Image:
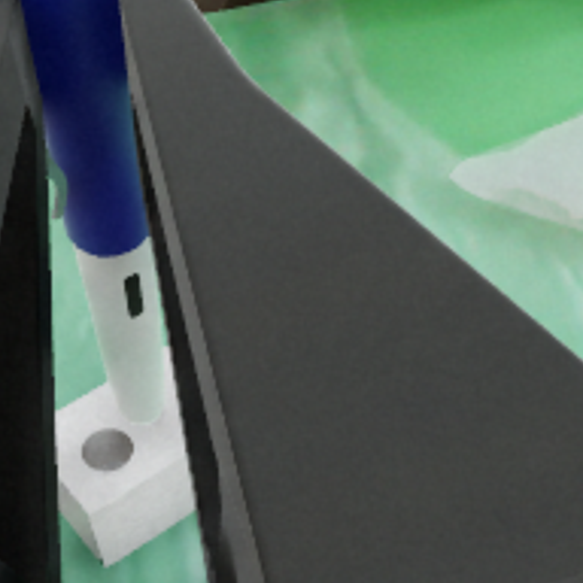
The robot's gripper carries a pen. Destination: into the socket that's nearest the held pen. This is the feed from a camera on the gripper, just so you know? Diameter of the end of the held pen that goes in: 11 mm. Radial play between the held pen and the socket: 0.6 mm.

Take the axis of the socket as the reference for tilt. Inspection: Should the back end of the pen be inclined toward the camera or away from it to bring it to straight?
The back end should be inclined 14° away from the camera.
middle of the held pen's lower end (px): (141, 408)
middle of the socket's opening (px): (107, 449)
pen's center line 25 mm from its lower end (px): (134, 365)
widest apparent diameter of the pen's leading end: 42 px
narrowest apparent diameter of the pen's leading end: 38 px
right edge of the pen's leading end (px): (162, 403)
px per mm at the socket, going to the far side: 3.5
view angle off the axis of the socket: 32°
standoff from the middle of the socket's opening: 17 mm
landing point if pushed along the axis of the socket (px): (148, 446)
